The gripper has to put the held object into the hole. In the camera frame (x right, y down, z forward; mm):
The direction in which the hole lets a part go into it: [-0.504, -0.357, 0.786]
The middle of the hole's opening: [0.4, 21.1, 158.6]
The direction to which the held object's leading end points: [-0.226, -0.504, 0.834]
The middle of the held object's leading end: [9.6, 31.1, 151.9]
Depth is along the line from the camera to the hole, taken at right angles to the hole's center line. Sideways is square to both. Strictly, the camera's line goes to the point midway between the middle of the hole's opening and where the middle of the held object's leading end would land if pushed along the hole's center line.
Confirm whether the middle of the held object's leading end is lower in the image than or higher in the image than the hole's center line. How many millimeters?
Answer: lower, 2 mm
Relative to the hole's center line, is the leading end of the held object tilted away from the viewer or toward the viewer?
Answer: away
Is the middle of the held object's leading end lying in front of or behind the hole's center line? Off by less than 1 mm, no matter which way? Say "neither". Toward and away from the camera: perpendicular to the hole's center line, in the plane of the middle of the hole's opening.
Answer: behind
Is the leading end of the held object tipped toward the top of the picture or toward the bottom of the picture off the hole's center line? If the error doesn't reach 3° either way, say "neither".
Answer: up
